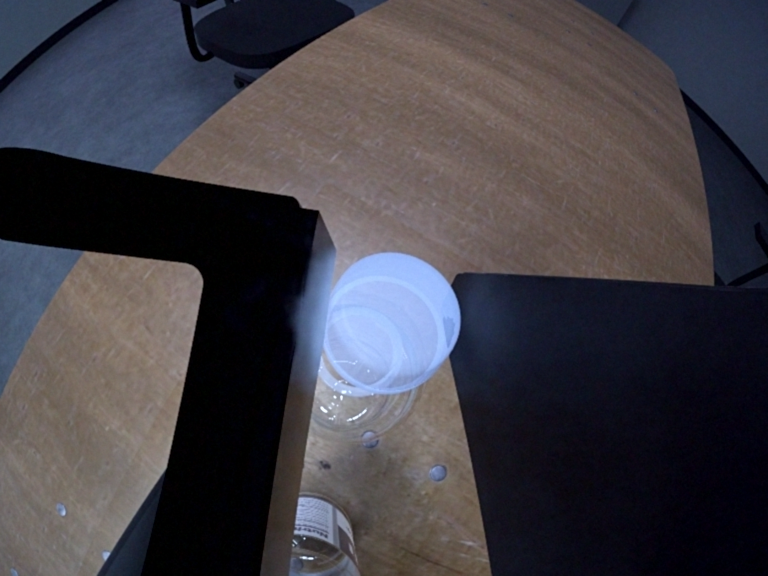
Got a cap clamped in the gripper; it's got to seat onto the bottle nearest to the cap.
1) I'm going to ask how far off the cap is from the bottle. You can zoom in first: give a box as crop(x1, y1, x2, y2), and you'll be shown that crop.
crop(250, 190, 480, 420)
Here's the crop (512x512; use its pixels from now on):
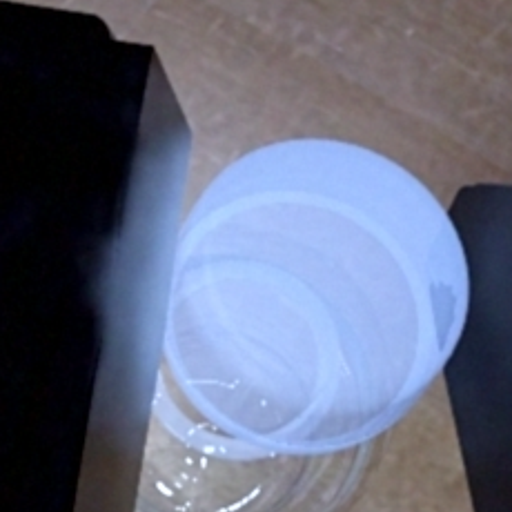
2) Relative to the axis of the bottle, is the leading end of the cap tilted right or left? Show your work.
Leading end at (299, 315)
10 mm back along its center line: (323, 279)
If it were straight, that would be at (316, 288)
The difference has a component of 6.7 px right
At about 11.25 px/mm, that's 6.7 / 11.25 = 0.6 mm
Its top leans asin(0.6 / 10) = 3° that way, so its leading end points left
Answer: Left
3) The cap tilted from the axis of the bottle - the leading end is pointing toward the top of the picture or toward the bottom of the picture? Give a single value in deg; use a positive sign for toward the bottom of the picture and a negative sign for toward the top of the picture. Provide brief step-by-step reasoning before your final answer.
Leading end at (299, 315)
10 mm back along its center line: (323, 279)
If it were straight, that would be at (316, 288)
The difference has a component of 9.8 px toward the top of the picture
At about 10.96 px/mm, that's 9.8 / 10.96 = 0.9 mm
Its top leans asin(0.9 / 10) = 5° that way, so its leading end points toward the bottom of the picture
Answer: +5
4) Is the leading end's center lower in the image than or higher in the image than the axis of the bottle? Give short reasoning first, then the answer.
Leading end at (299, 315), bottle at (240, 356)
Gap along the axis ≈ 35.0 mm
Pushed straight on, it lands at (262, 373)
Its miss has a component of 15.9 px toward the bottom of the picture
Scale that way ≈ 6.88 px/mm
Offset = 15.9 / 6.88 = 2.3 mm
Answer: Lower
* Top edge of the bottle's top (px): (243, 257)
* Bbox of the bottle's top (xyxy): [136, 258, 341, 459]
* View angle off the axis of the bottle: 12°
